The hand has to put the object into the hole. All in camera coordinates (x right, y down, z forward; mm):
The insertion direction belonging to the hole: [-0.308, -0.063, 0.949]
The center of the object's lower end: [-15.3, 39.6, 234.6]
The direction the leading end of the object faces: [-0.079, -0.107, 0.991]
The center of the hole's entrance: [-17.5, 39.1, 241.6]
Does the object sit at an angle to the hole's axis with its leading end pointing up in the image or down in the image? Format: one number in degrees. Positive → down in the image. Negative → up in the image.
-2
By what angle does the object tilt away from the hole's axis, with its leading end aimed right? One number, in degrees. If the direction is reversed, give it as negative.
13
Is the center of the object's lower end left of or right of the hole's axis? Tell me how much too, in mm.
Left, 0.1 mm
